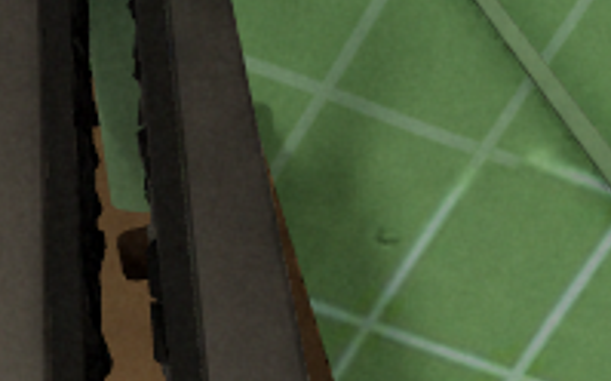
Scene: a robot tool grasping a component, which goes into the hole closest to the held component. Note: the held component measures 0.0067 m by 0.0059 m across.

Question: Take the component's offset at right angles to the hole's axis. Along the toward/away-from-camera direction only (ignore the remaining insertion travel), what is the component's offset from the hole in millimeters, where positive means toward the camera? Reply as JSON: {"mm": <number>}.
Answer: {"mm": 3}
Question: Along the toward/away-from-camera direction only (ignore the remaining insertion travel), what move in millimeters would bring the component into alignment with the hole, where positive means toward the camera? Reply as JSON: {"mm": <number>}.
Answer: {"mm": -3}
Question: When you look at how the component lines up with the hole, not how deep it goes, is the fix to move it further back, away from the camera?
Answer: Yes
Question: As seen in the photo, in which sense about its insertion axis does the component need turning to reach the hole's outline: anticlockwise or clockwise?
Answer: anticlockwise
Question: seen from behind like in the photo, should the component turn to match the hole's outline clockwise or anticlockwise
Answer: anticlockwise
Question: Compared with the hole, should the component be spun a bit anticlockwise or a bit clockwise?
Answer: anticlockwise
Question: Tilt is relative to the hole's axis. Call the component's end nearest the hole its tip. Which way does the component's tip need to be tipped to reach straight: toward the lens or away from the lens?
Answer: Away from the lens, by 2°.
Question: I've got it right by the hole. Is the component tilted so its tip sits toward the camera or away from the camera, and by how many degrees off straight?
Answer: Tip toward the camera, 2°
